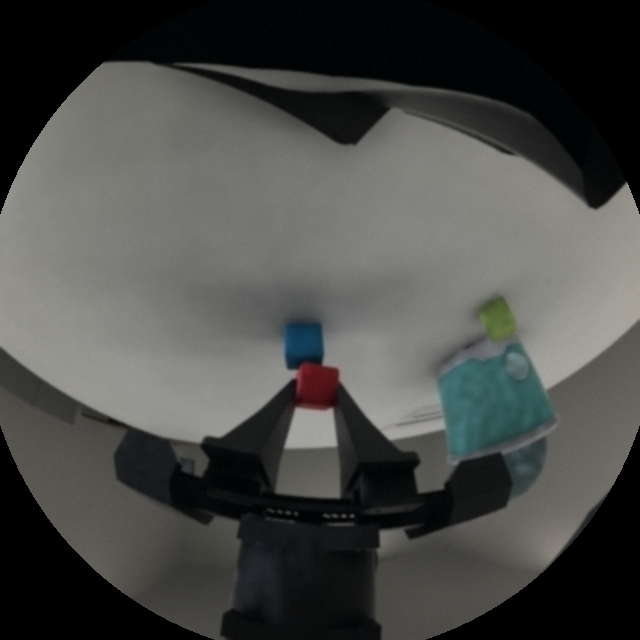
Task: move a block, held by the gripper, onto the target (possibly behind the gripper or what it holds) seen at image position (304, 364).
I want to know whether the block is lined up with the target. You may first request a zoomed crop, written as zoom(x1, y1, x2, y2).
zoom(240, 310, 360, 430)
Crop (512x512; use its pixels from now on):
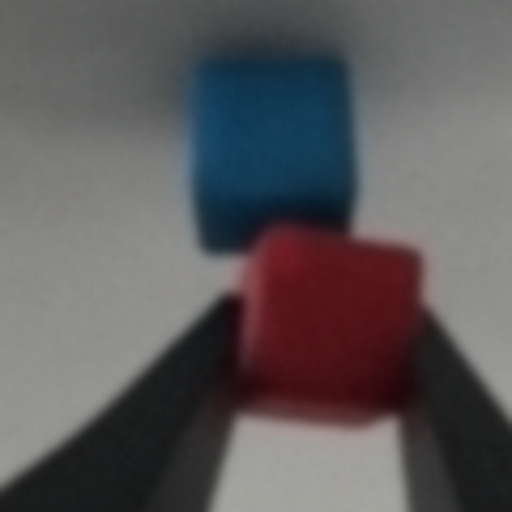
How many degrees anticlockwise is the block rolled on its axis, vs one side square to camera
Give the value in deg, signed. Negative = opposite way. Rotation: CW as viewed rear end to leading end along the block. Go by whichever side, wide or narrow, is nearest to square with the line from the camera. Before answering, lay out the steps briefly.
Across its leading end, its midline runs from x=253, y=243 to x=400, y=266
Square to the camera, that would run from x=252, y=249 to x=404, y=261
So it's rolled about 14° clockwise
Answer: -14
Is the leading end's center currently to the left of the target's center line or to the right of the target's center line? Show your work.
Leading end at x=328, y=255, target at x=275, y=230
Gap along the axis ≈ 4.8 mm
Pushed straight on, it lands at x=326, y=228
Its miss has a component of 51.4 px to the right
Scale that way ≈ 6.17 px/mm
Offset = 51.4 / 6.17 = 8.3 mm
Answer: right
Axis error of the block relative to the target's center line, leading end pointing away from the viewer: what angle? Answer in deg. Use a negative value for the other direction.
-5
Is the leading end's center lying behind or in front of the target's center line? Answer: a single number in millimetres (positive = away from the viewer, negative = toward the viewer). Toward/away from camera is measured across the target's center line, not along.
+0.3
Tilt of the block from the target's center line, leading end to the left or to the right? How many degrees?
right, 7°
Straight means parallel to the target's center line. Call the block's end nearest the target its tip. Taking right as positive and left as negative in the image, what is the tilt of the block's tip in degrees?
7°
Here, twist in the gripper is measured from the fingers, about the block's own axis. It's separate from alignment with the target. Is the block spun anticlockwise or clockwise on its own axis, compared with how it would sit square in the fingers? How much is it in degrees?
clockwise, 15°
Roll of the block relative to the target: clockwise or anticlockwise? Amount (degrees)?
clockwise, 13°
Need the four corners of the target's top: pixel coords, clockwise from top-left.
x=191, y=197, x=358, y=194, x=347, y=258, x=201, y=261
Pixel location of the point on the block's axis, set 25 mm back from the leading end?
x=316, y=409
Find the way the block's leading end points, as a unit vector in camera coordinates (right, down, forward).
[0.07, -0.86, 0.50]
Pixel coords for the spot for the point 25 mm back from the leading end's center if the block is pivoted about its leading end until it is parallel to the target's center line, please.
x=337, y=406
